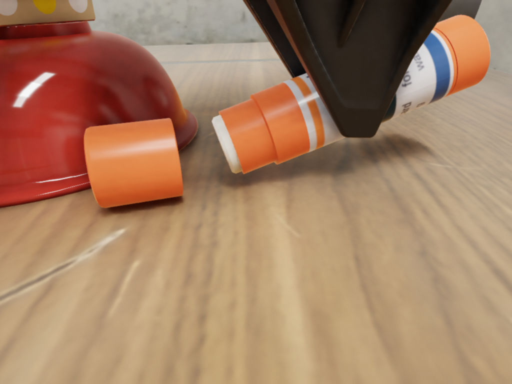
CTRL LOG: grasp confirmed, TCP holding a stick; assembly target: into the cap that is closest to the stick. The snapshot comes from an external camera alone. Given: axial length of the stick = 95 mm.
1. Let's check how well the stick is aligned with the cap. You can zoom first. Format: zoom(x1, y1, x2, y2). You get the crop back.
zoom(110, 60, 330, 280)
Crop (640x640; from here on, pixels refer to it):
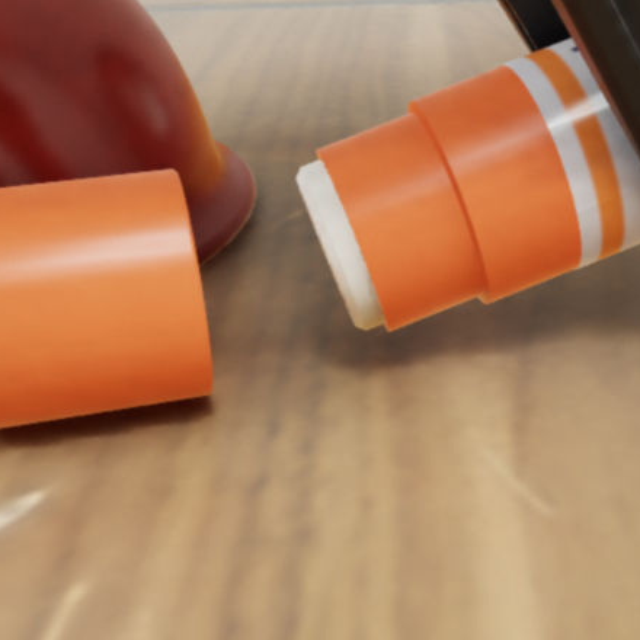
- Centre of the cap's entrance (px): (193, 283)
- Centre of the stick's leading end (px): (325, 253)
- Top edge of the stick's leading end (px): (292, 170)
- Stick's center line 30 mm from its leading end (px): (554, 162)
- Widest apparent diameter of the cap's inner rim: 206 px
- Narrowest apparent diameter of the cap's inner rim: 14 px
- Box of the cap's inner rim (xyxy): [175, 179, 211, 383]
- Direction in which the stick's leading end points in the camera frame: [-0.93, 0.37, -0.06]
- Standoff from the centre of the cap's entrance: 16 mm
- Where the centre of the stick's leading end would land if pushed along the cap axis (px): (190, 270)
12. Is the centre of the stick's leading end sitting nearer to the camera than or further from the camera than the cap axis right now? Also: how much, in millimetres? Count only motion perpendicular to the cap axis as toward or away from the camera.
Unclear from this view: somewhere between 5 mm nearer and 6 mm further. I'd look again from closer, or from another side.
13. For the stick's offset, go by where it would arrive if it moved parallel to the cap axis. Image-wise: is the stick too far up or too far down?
Too far up
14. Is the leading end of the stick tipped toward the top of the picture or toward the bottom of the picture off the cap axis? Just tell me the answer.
Down
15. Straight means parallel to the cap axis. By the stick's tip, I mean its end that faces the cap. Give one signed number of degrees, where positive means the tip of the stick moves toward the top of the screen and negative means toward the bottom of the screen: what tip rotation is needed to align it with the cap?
14
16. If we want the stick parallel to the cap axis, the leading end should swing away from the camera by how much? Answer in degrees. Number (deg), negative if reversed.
-10
